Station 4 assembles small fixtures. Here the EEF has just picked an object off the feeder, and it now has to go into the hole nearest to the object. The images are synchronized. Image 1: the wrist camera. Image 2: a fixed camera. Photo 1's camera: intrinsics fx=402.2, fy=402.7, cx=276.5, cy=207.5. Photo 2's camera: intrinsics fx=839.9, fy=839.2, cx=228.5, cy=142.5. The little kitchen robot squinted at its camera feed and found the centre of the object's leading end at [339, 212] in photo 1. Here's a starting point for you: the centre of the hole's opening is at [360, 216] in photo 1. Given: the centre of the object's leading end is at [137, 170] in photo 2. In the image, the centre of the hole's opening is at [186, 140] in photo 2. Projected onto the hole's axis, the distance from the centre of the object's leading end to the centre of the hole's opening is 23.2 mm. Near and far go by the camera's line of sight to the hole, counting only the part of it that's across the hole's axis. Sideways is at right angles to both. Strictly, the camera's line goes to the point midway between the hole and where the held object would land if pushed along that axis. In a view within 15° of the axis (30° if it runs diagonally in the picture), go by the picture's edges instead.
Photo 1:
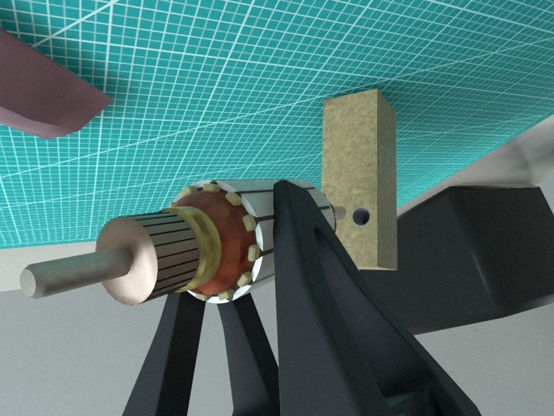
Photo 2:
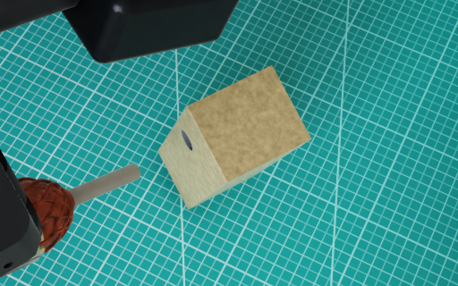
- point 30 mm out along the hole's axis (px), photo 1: [338, 206]
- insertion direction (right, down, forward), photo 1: [0.51, 0.17, 0.84]
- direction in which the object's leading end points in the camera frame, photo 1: [0.48, -0.07, 0.88]
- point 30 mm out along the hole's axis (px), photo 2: [118, 174]
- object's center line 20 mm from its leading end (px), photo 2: [91, 190]
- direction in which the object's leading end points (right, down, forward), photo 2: [0.81, -0.35, 0.48]
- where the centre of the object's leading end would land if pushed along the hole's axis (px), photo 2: [189, 144]
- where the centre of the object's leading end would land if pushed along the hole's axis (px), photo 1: [357, 219]

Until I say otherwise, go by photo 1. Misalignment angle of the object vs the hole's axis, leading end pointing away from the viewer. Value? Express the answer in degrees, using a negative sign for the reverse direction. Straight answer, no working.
+8

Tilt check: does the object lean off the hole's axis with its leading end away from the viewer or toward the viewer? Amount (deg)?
8° away

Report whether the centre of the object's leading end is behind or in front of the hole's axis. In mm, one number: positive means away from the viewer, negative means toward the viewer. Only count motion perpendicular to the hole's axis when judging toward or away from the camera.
+1

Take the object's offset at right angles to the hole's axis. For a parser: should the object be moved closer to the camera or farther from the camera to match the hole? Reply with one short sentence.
It should be moved closer to the camera.

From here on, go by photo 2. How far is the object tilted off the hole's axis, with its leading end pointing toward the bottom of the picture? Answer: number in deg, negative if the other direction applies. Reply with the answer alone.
+3

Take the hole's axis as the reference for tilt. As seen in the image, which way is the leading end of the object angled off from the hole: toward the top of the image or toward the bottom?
bottom
